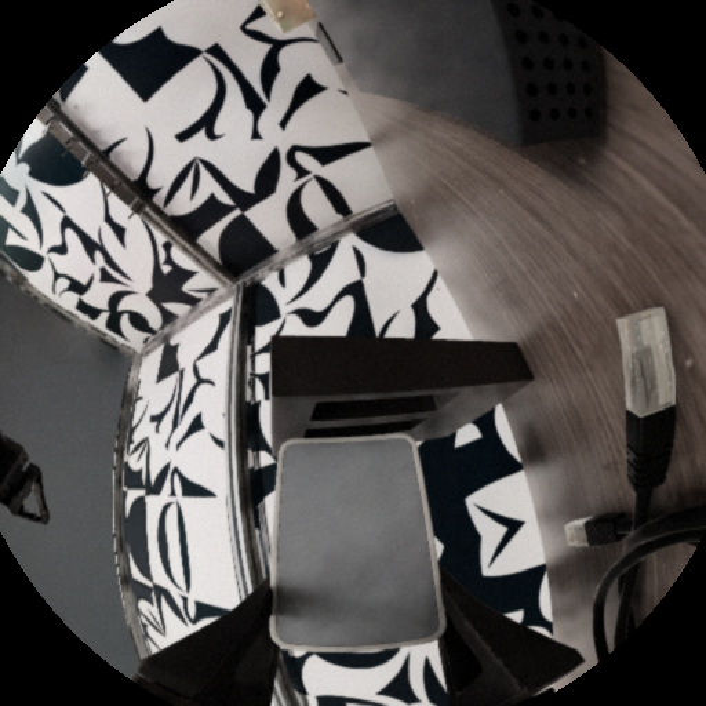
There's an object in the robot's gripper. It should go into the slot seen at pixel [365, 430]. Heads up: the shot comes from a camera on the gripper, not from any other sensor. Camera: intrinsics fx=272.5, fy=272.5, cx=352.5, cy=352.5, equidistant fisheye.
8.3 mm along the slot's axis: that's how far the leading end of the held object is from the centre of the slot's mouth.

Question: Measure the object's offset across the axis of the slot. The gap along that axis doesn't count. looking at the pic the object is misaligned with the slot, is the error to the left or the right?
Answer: to the left
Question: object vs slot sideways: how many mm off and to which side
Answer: 11.2 mm, left
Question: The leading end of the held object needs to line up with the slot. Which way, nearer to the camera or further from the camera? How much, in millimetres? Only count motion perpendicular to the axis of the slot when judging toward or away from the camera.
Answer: Can't tell exactly from this view: somewhere between 1.0 mm further and 14.0 mm further. I'd look again from closer, or from another side.
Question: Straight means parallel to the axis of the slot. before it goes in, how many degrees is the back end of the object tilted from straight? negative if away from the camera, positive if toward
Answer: +15.3°
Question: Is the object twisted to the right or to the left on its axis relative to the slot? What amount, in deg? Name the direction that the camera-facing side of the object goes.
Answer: 15.0° left
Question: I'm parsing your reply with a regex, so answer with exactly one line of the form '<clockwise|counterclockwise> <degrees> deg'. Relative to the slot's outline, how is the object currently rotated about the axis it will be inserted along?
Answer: counterclockwise 15.0 deg
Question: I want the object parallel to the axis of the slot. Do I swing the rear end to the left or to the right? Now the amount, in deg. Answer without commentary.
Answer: 5.7° right
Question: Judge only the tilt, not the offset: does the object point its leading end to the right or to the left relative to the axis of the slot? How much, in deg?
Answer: 5.7° right
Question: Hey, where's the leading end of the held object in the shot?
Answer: (348, 446)
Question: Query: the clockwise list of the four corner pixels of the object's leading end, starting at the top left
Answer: (286, 438), (408, 432), (402, 450), (294, 456)
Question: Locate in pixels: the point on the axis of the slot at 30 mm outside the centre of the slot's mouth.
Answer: (376, 482)
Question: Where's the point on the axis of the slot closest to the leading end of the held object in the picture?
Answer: (368, 444)
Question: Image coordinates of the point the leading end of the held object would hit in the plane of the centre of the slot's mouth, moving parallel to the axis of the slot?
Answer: (345, 431)
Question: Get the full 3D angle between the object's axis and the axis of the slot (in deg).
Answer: 16.4
